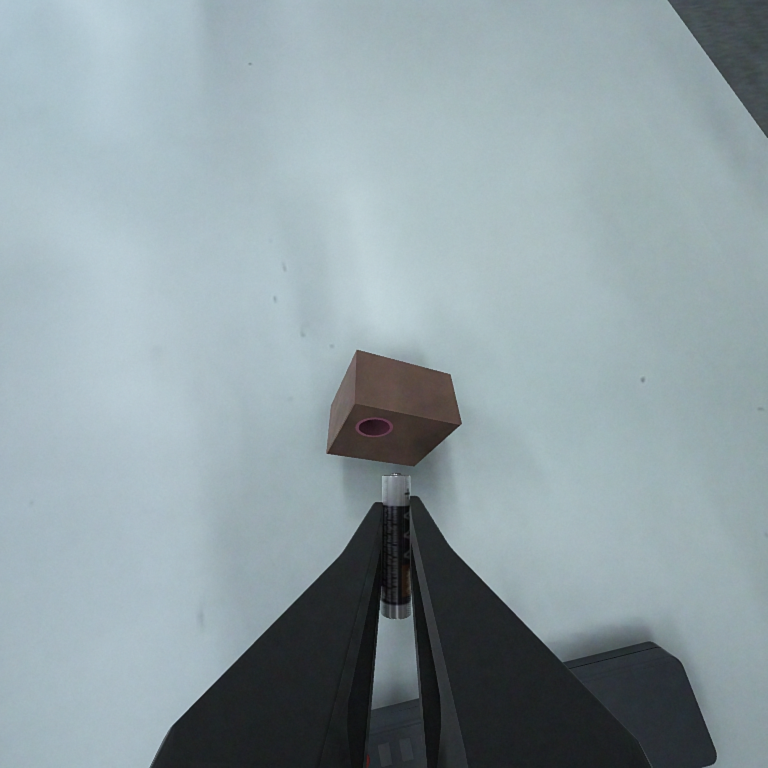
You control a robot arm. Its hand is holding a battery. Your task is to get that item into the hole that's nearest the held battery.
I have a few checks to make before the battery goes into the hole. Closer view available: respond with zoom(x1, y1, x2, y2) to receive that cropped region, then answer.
zoom(250, 360, 470, 580)
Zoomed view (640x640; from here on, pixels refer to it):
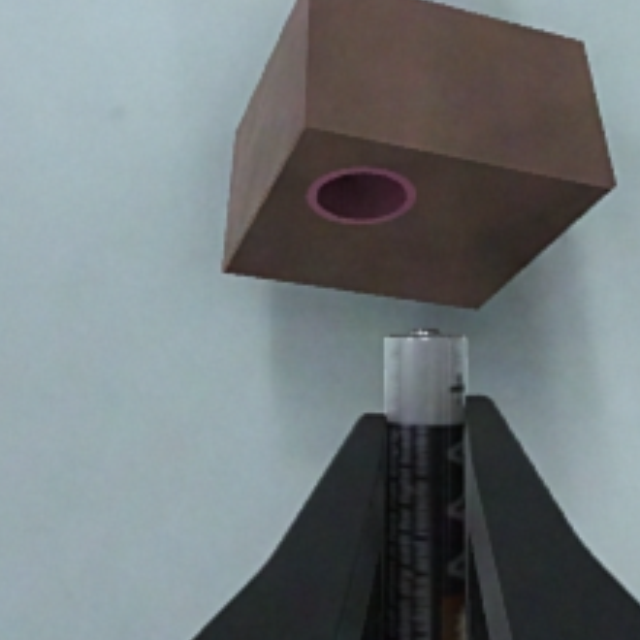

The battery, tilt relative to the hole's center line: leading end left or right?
Right

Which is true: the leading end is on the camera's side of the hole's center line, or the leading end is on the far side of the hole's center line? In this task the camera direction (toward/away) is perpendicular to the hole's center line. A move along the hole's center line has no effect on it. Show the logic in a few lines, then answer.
Leading end at (425, 329), hole at (361, 197)
Gap along the axis ≈ 18.1 mm
Pushed straight in, it lands at (418, 204)
Its miss has a component of 9.2 px away from the camera
Scale that way ≈ 3.74 px/mm
Offset = 9.2 / 3.74 = 2.5 mm
Answer: Far side

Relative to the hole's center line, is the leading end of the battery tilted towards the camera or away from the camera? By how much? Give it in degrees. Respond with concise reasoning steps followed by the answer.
If it were straight, the battery would be seen about 67° from end-on
It's seen about 91° from end-on
Its rear end leans 91 - 67 = 24° away from the camera, so its leading end points towards the camera
Answer: 24° towards

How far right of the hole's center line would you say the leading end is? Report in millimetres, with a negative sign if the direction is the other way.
7.8

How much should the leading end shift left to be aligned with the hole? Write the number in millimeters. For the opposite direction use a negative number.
7.8

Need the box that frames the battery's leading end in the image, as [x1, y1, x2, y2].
[384, 328, 466, 330]

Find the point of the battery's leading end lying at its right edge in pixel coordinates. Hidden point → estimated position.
(466, 330)

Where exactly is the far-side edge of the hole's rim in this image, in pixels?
(363, 219)

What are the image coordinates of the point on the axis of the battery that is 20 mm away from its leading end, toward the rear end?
(425, 503)

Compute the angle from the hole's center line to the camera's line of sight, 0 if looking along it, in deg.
59

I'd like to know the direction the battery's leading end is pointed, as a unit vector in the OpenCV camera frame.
[0.01, -0.96, 0.27]

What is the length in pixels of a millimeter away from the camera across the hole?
3.8

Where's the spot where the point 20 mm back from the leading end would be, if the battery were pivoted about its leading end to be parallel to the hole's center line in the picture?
(435, 501)
